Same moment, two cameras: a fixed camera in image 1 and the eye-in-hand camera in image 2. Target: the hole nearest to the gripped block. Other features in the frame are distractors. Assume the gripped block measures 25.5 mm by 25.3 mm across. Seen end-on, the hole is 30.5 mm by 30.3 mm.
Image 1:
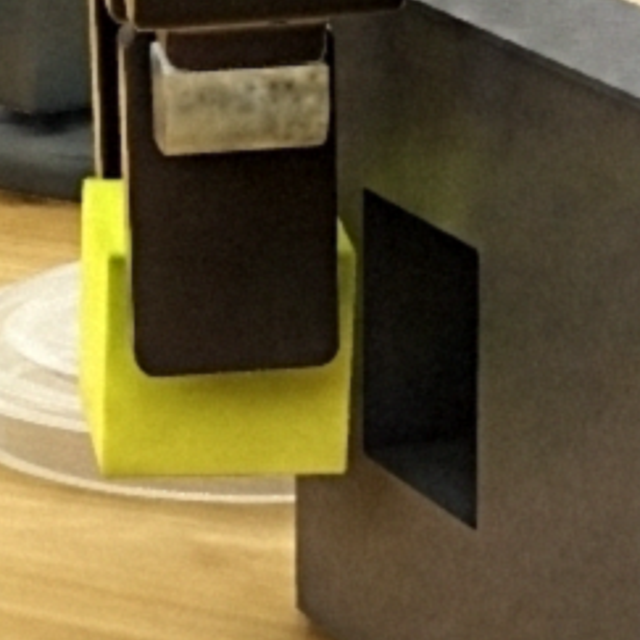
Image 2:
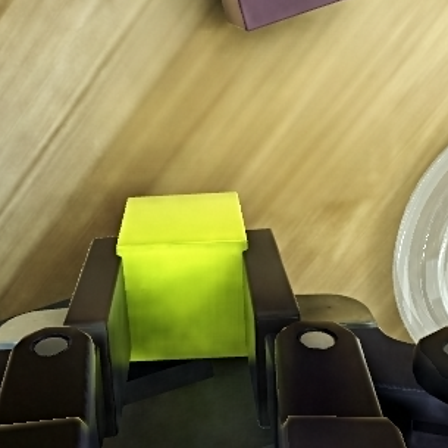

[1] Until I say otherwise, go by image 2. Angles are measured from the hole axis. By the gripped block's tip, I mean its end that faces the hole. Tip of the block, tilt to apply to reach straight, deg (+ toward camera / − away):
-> 3°
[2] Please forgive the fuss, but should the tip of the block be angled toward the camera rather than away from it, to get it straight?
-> Yes
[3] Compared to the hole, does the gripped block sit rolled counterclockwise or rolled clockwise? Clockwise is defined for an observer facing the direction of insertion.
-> Clockwise
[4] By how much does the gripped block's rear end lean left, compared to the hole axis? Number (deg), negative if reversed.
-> -13
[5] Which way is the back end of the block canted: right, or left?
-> It's canted right.
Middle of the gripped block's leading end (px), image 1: (333, 322)
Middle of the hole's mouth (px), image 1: (418, 355)
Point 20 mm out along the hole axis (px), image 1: (245, 375)
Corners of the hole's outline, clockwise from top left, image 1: (362, 186), (478, 250), (476, 531), (362, 453)
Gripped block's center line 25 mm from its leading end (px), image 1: (105, 325)
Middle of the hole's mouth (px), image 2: (142, 355)
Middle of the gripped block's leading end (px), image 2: (188, 324)
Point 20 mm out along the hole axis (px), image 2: (113, 281)
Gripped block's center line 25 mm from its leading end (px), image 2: (182, 222)
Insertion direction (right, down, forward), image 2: [0.30, 0.90, 0.31]
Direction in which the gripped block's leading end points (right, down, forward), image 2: [0.06, 0.94, 0.33]
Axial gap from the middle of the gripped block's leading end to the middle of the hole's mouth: 5 mm
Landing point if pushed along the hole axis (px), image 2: (194, 341)
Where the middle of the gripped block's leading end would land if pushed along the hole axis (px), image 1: (372, 317)
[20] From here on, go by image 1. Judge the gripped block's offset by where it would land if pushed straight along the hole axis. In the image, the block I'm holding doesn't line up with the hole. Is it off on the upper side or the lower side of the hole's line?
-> upper
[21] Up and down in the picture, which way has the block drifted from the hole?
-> Up
